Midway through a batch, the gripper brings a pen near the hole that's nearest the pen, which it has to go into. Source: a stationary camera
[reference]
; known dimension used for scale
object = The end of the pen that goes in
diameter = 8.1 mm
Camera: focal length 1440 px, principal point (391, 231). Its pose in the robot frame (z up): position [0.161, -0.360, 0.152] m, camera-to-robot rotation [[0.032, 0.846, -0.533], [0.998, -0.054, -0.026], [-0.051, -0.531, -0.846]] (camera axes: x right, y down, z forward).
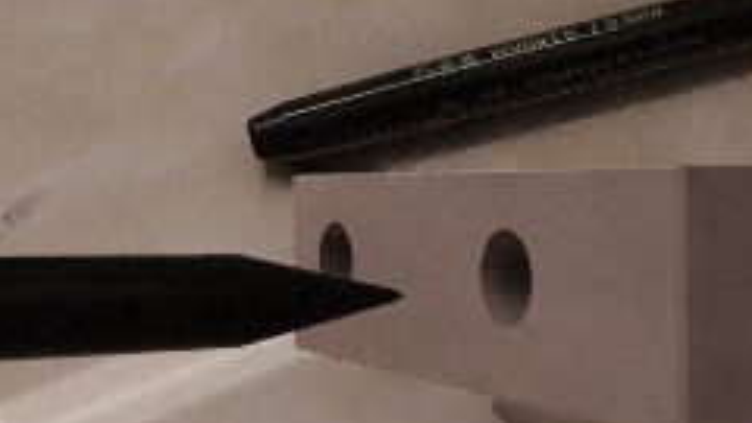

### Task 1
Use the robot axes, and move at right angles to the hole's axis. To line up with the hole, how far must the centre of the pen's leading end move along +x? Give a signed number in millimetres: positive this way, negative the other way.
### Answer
0.3

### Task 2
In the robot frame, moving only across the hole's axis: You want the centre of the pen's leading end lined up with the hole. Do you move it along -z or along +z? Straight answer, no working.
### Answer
+z

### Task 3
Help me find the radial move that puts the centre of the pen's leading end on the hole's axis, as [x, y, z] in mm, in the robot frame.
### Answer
[0.3, 1.3, 2.6]

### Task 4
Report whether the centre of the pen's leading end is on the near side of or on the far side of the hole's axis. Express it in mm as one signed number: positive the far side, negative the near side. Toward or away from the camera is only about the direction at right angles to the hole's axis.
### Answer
2.8
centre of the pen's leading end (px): (403, 295)
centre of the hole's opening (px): (505, 278)
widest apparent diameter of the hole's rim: 99 px
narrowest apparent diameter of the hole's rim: 52 px
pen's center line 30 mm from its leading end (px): (73, 306)
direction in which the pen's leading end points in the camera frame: [0.89, -0.01, 0.46]
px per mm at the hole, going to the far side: 5.8
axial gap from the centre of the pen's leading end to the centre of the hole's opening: 9.1 mm
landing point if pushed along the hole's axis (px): (490, 291)
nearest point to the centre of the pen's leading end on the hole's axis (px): (417, 282)
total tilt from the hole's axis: 0.8°
